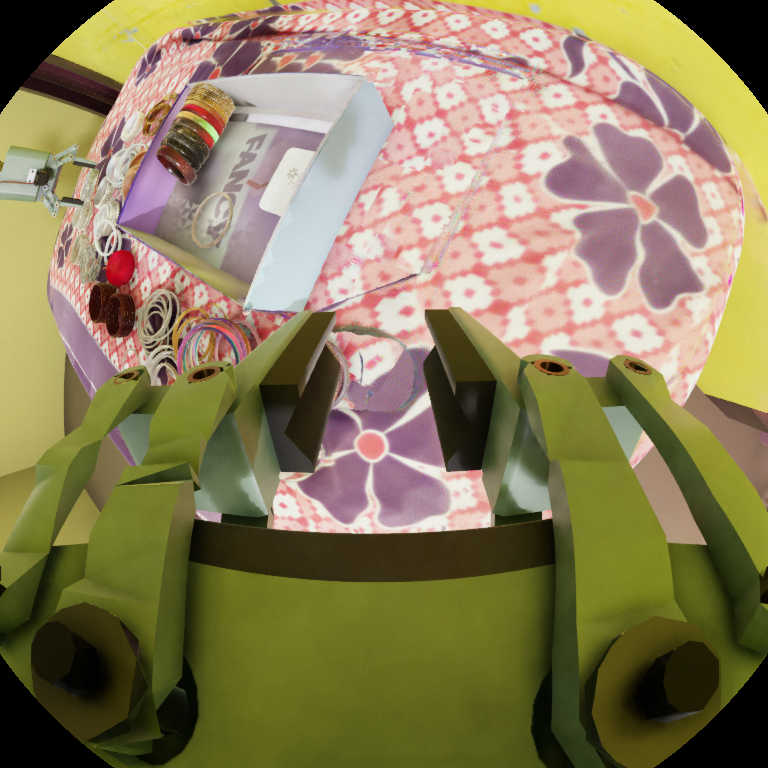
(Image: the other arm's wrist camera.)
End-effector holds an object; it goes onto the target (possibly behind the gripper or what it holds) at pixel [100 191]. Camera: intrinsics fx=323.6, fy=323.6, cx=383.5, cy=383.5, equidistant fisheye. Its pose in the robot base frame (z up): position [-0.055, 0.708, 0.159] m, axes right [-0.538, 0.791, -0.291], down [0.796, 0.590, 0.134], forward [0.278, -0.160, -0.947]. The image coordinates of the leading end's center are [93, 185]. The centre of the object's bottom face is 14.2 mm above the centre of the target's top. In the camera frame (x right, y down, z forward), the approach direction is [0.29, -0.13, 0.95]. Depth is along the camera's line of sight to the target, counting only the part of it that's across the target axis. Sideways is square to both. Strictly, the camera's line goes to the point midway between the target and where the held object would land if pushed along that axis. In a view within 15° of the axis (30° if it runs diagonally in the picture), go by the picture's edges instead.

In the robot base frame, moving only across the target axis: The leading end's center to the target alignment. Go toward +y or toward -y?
+y
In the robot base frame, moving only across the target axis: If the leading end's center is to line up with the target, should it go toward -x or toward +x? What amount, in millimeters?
+x, 4.3 mm
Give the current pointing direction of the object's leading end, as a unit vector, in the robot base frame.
[-0.08, 0.19, -0.98]
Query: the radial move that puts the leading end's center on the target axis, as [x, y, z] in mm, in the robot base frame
[4.3, 20.9, 0.0]
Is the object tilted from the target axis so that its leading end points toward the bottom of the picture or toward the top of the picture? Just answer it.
Up
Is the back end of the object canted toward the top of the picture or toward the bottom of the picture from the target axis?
Down
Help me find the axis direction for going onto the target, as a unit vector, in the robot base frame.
[0.00, 0.00, -1.00]
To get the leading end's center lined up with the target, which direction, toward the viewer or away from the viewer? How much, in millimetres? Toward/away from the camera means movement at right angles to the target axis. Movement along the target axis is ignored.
Can't tell exactly from this view: probably between 40.0 mm toward and 11.0 mm toward. I'd look again from closer, or from another side.
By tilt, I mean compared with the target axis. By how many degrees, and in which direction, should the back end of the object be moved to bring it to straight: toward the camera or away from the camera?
12°, toward the camera
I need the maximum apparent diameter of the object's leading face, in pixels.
33 px
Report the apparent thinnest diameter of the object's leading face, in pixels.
3 px
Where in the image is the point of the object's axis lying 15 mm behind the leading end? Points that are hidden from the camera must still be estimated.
[86, 184]
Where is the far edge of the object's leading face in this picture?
[92, 185]
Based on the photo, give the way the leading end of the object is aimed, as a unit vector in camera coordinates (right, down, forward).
[0.48, -0.09, 0.87]
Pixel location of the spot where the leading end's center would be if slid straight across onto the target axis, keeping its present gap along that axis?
[94, 189]
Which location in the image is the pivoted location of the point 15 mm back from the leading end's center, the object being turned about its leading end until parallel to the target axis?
[87, 184]
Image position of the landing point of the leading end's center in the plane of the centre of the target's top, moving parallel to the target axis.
[99, 187]
